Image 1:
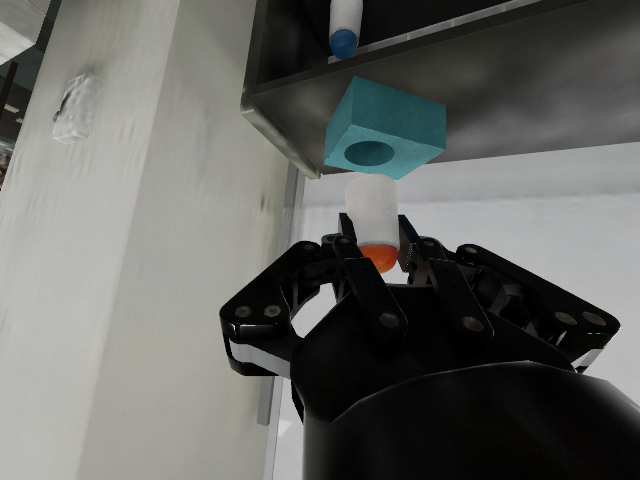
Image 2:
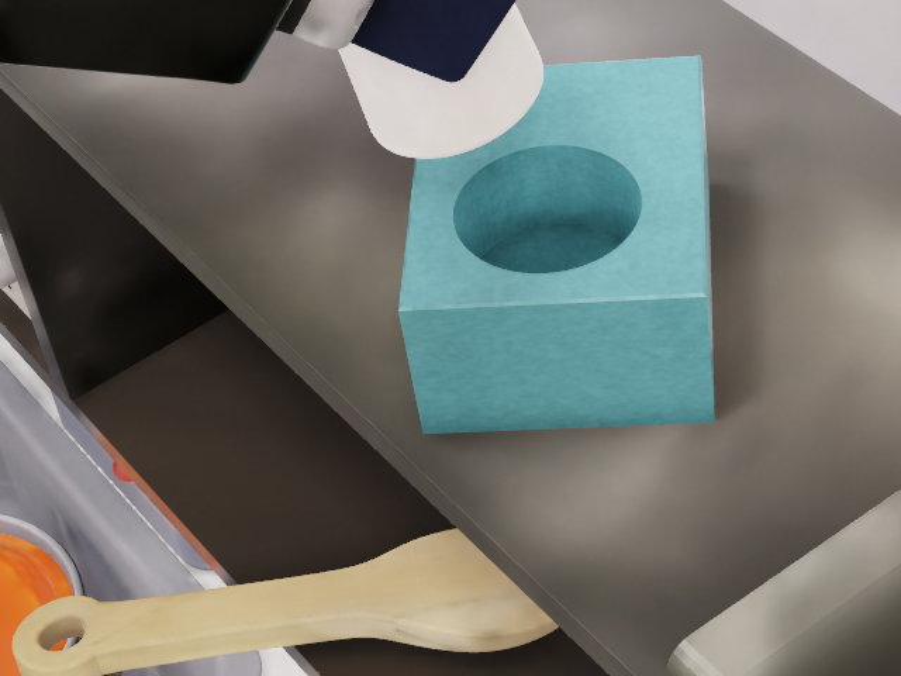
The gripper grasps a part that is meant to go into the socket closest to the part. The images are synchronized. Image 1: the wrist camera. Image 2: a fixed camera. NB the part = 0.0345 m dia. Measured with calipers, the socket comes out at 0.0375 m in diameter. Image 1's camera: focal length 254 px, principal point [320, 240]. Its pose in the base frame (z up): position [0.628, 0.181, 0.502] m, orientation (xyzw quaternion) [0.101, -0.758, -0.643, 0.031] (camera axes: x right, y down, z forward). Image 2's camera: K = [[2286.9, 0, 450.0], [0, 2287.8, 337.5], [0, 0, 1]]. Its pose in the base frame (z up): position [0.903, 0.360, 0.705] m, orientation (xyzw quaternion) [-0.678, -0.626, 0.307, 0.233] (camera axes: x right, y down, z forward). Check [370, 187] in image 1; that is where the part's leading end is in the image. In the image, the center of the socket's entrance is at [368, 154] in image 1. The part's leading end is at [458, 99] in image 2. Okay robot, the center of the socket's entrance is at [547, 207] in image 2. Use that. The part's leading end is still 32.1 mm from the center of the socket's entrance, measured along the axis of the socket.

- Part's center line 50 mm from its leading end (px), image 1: [374, 258]
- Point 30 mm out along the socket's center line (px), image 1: [366, 192]
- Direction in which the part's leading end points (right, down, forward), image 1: [0.02, -0.93, 0.36]
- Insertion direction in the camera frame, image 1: [0.08, -0.98, 0.17]
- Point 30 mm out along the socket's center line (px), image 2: [531, 89]
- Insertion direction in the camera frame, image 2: [0.13, 0.70, 0.70]
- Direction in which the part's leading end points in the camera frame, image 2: [0.33, 0.68, 0.66]
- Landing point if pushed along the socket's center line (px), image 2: [478, 225]
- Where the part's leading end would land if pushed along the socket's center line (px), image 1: [372, 144]

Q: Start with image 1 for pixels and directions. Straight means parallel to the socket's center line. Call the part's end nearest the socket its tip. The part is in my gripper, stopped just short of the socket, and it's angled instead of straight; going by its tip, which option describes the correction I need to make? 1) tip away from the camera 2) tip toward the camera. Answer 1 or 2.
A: 2

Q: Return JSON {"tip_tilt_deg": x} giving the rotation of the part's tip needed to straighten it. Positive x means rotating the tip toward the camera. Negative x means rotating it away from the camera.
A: {"tip_tilt_deg": 11}

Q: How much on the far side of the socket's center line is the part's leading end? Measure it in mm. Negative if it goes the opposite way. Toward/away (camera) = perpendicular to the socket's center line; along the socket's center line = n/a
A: -14.0

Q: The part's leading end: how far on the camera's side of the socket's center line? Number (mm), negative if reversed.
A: 14.0
